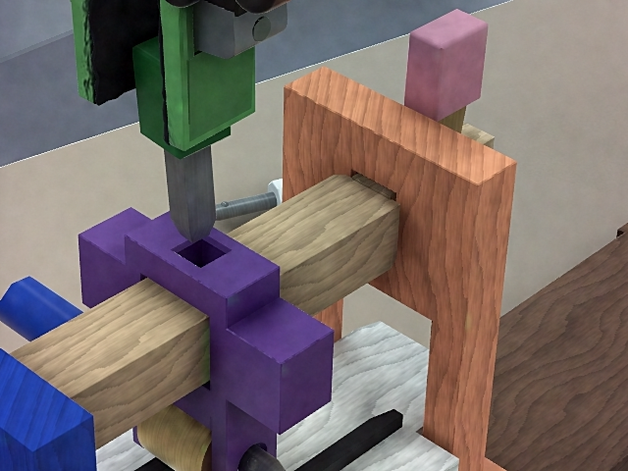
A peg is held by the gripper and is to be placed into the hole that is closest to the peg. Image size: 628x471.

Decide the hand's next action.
Swing the peg's rear end 3 deg right, pivoting on its bottom. Roll it 6 deg counterclockwise, as seen from its rear end. Shift the peg 0.001 m right and 0.002 m farther from the camera. Then slide it straight in.
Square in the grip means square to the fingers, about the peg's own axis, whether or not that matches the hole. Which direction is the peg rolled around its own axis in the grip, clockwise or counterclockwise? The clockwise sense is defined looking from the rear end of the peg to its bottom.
clockwise
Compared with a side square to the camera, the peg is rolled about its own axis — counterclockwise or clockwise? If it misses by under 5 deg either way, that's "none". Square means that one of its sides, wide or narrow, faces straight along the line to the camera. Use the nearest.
counterclockwise
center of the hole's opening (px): (201, 250)
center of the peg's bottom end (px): (194, 235)
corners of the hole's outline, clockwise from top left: (173, 249), (202, 234), (228, 250), (200, 266)
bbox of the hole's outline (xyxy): [173, 234, 228, 266]
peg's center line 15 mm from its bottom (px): (190, 183)
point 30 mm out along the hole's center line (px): (199, 144)
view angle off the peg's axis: 53 deg
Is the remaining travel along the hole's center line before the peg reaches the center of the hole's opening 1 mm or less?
no
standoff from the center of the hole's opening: 0.005 m
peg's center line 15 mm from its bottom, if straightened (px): (193, 182)
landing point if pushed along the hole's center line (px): (195, 253)
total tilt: 3 deg
